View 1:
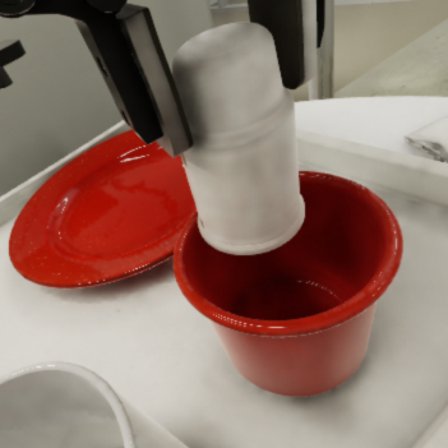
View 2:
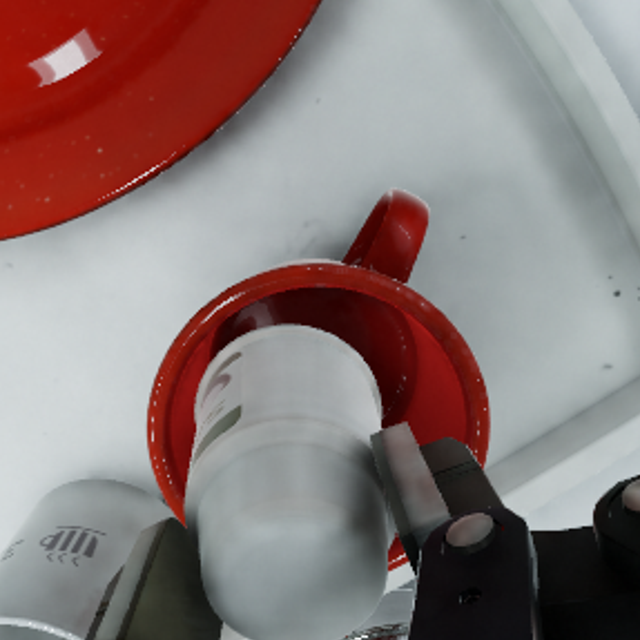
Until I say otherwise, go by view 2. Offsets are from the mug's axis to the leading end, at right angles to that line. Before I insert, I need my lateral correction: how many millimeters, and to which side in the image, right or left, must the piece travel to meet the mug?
8 mm, right
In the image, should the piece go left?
No
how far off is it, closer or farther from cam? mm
closer, 10 mm
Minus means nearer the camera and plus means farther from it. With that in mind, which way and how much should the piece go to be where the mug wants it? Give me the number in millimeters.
+10 mm
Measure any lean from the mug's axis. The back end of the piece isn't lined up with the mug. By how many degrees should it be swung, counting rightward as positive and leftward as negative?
-2°
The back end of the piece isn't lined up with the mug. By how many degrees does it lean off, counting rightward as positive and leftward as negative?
+2°
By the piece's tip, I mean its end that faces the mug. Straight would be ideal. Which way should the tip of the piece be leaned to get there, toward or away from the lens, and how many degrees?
Away from the lens, 5°
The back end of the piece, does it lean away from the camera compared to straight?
Yes
